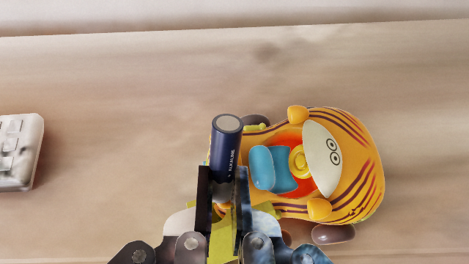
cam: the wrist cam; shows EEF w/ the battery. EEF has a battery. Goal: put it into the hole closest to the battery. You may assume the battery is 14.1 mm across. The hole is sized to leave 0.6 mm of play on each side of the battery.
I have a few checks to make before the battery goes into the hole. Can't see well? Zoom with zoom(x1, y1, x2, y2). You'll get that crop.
zoom(140, 104, 300, 264)
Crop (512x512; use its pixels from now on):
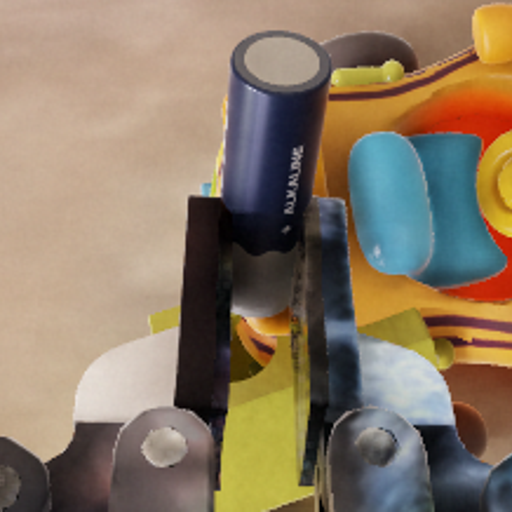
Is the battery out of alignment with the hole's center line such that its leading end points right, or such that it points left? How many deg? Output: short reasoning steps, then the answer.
Leading end at [254, 289]
50 mm back along its center line: [281, 62]
If it were straight, that would be at [171, 59]
The difference has a component of 99.9 px right
At about 7.28 px/mm, that's 99.9 / 7.28 = 13.7 mm
Its tail end leans asin(13.7 / 50) = 16° that way, so its leading end points left
So: left, 16°
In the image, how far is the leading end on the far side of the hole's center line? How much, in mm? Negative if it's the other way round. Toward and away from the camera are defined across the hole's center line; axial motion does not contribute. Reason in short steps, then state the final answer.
Leading end at [254, 289], hole at [237, 347]
Gap along the axis ≈ 23.6 mm
Pushed straight in, it lands at [283, 371]
Its miss has a component of 39.4 px toward the camera
Scale that way ≈ 4.33 px/mm
Offset = 39.4 / 4.33 = 9.1 mm
So: -9.1
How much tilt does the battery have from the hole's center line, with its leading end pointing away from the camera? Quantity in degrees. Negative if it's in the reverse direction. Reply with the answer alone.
+8
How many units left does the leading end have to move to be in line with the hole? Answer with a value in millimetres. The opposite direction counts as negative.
+6.5
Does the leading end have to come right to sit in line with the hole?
no
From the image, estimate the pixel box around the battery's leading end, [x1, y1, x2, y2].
[213, 256, 295, 323]
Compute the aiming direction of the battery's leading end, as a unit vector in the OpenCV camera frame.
[-0.11, 0.75, 0.65]
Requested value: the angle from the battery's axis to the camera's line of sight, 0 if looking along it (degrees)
38°
